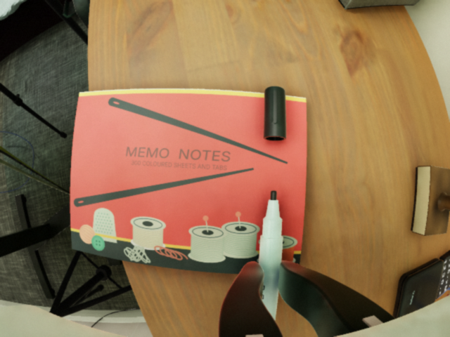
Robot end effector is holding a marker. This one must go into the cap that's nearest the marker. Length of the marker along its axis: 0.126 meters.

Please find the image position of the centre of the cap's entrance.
[274, 138]
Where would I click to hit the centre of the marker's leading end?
[273, 190]
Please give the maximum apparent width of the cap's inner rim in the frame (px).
19
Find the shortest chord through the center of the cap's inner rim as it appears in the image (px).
4
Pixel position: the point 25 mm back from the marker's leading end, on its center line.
[272, 229]
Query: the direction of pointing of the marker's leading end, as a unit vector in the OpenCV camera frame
[0.04, -1.00, 0.08]
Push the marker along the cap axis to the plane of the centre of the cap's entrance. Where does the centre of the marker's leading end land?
[275, 137]
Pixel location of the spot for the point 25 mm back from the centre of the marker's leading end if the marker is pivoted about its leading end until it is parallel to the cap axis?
[271, 229]
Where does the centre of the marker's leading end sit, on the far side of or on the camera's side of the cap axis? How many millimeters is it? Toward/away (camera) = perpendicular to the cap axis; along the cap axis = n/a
Hard to tell from this view: probably between 10.0 mm to the camera's side and 3.0 mm to the far side. I'd look again from closer, or from another side.
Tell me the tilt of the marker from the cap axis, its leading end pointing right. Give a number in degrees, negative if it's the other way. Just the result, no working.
-1.1
